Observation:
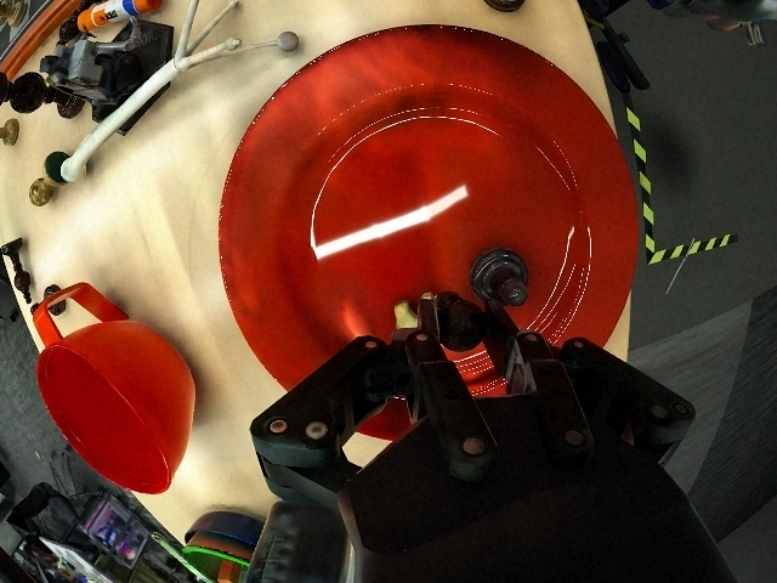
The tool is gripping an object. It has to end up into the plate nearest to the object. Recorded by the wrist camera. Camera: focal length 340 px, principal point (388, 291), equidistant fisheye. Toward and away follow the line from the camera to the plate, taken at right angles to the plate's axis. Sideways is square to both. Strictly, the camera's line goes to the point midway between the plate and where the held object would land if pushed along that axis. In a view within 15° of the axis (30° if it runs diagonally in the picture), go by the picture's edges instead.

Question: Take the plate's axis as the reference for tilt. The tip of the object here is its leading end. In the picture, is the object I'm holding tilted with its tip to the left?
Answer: Yes
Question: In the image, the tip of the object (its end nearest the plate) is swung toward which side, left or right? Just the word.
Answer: left
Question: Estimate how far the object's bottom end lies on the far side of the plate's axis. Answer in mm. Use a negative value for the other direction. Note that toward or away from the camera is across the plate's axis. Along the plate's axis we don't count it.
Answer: 28.4
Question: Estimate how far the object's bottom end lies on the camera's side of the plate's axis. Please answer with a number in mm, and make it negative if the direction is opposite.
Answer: -28.4
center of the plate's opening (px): (445, 251)
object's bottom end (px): (448, 304)
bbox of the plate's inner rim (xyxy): [245, 46, 618, 414]
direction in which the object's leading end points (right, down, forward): [-0.01, -0.28, 0.96]
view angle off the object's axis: 21°
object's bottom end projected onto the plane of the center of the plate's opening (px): (448, 304)
